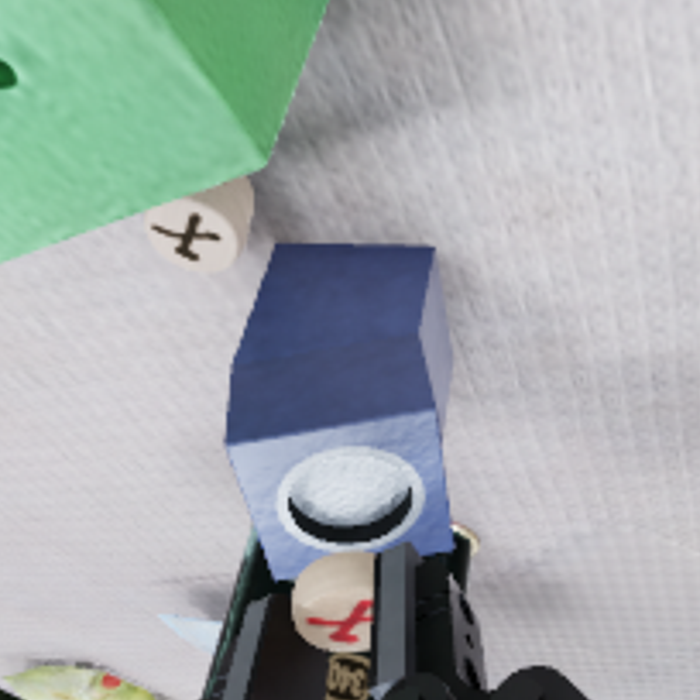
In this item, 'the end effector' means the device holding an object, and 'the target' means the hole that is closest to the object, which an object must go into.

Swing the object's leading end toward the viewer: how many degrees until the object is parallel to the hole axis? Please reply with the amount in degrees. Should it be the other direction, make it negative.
-3

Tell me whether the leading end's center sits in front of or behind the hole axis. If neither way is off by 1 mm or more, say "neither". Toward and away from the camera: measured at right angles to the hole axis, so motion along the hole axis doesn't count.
behind

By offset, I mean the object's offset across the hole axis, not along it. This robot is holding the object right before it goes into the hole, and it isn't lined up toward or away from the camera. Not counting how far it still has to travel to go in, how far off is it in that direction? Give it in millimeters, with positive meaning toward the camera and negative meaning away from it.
-3.4 mm

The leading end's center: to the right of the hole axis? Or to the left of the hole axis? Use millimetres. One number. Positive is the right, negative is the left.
-1.6

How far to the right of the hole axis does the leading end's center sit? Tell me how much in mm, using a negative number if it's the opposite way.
-1.6

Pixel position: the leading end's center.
[350, 582]

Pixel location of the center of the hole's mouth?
[351, 502]

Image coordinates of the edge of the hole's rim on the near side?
[347, 456]

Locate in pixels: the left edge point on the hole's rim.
[288, 508]

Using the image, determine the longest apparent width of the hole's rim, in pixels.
125 px

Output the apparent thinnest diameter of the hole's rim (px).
88 px

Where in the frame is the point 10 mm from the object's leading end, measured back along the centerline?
[353, 622]

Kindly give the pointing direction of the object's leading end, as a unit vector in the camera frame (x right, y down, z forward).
[-0.11, -0.68, 0.73]

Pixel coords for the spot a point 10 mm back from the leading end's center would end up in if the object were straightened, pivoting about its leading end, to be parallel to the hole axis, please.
[353, 621]

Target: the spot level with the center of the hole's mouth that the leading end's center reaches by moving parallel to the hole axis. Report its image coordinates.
[345, 513]

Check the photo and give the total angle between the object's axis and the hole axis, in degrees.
3°
